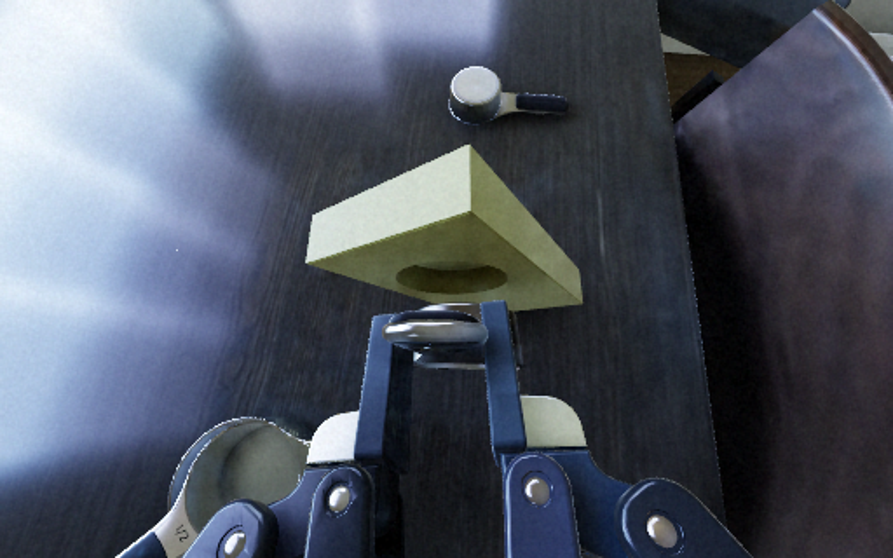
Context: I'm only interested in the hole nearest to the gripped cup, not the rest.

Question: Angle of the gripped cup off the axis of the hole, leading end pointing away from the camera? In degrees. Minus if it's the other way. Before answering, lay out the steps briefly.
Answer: If it were straight, the gripped cup would be seen about 79° from end-on
It's seen about 78° from end-on
Its tail end leans 79 - 78 = 1° nearer to the camera, so its leading end points further from the camera
=> 1
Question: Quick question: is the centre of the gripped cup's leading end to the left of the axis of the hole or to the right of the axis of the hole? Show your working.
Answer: Leading end at (461, 313), hole at (451, 280)
Gap along the axis ≈ 20.0 mm
Pushed straight in, it lands at (461, 278)
Its miss has a component of 9.9 px to the right
Scale that way ≈ 1.77 px/mm
Offset = 9.9 / 1.77 = 5.6 mm
=> Right
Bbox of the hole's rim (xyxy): [395, 261, 508, 294]
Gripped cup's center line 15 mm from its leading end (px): (461, 342)
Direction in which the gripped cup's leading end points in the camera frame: [0.02, -0.95, 0.31]
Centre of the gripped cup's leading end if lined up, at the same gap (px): (451, 315)
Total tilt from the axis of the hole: 1 degree
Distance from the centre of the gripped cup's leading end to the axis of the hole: 6.6 mm
